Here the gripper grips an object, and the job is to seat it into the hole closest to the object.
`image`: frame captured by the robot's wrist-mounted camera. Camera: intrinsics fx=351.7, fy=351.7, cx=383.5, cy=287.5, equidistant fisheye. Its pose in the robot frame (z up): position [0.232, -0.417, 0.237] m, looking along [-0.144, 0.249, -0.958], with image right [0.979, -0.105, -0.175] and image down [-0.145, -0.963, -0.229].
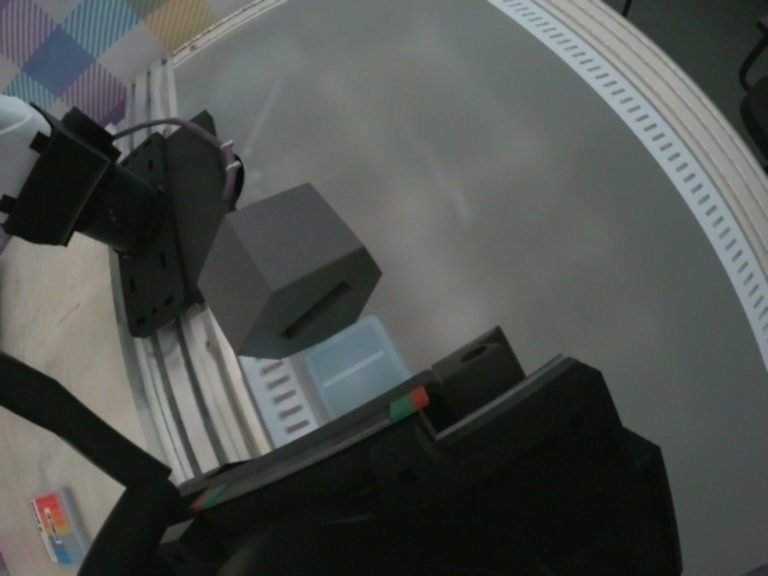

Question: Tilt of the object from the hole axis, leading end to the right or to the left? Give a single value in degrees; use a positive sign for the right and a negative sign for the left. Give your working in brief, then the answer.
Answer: Leading end at (341, 337)
20 mm back along its center line: (360, 376)
If it were straight, that would be at (368, 373)
The difference has a component of 8.6 px to the left
At about 2.35 px/mm, that's 8.6 / 2.35 = 3.7 mm
Its back end leans asin(3.7 / 20) = 11° that way, so its leading end points to the right
So: 11
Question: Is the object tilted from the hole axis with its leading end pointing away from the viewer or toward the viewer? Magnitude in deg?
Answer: Away, 10°
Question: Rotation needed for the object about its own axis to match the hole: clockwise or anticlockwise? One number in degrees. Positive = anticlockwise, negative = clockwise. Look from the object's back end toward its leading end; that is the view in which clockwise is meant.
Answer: 3
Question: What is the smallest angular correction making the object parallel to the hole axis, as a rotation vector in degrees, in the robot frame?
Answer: [10, 6, 9]
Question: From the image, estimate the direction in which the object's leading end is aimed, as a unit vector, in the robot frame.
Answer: [-0.40, 0.89, -0.21]
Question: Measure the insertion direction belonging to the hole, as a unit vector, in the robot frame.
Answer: [-0.54, 0.84, 0.00]
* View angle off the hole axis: 69°
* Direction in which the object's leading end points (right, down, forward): [-0.45, -0.76, 0.48]
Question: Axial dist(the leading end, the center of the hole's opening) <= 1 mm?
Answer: No
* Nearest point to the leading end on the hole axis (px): (336, 341)
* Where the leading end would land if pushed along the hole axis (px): (319, 308)
